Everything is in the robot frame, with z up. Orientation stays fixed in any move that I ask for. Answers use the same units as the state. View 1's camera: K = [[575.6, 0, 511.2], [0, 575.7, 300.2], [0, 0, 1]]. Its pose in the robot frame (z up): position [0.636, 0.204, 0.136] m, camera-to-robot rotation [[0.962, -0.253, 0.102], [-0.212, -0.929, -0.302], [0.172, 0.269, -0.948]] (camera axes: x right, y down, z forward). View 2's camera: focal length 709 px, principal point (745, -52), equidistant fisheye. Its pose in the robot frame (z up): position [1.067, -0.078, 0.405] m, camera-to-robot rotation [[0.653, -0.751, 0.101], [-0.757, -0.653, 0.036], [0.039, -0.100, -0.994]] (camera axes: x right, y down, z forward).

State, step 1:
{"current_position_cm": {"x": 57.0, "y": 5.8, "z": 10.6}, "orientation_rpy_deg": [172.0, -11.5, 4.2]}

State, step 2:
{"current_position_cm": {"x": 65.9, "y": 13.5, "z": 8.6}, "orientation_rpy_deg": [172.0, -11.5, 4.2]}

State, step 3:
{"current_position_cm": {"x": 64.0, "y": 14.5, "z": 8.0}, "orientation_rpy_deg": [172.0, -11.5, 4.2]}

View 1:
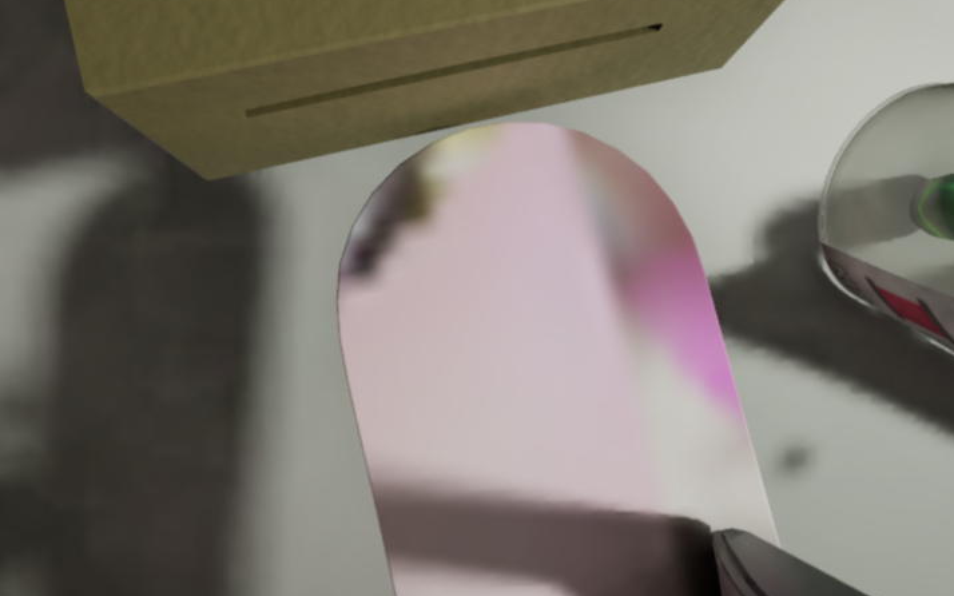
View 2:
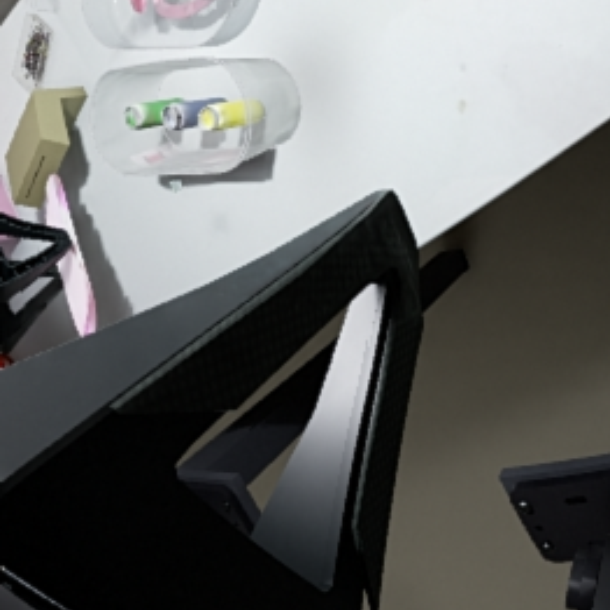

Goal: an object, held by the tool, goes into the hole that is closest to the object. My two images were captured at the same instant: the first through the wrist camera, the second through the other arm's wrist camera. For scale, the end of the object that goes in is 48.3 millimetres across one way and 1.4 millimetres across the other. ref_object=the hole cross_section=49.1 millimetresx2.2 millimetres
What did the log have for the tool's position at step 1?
{"x": 57.0, "y": 5.8, "z": 10.6}
